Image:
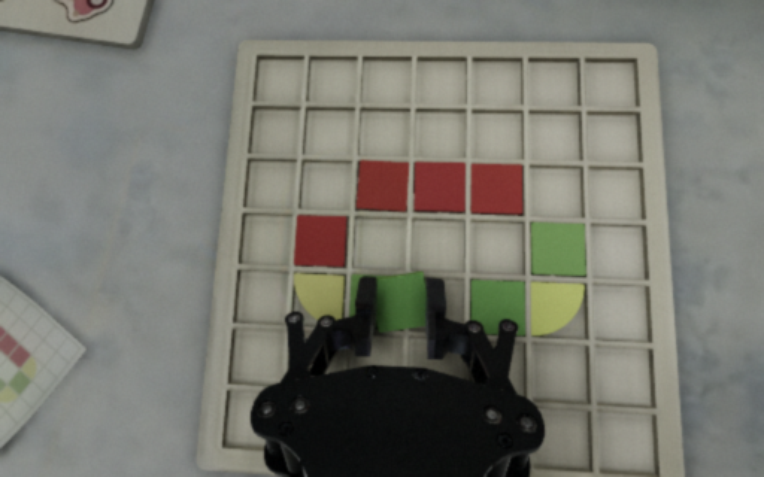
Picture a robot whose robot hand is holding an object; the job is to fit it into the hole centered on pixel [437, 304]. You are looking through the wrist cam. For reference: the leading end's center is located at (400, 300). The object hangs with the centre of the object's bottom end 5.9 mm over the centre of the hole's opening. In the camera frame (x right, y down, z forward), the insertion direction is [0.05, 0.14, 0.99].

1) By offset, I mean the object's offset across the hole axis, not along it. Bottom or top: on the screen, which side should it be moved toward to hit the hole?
bottom
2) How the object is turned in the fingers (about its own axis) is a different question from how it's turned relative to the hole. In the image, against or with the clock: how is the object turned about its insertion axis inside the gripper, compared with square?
against the clock
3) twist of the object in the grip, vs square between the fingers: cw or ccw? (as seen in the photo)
ccw
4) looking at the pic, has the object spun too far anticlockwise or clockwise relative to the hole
anticlockwise
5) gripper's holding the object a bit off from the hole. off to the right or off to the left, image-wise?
to the left
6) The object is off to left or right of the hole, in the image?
Left
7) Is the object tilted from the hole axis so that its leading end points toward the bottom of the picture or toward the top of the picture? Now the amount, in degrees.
Unclear from this view: somewhere between 37° up and 8° down. A closer look or another angle would help.
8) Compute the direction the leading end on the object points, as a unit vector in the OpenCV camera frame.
[0.07, -0.17, 0.98]
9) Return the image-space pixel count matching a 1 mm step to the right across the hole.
2.1
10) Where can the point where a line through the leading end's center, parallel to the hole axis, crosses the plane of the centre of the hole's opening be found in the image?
(400, 300)
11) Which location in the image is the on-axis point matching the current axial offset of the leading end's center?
(438, 305)
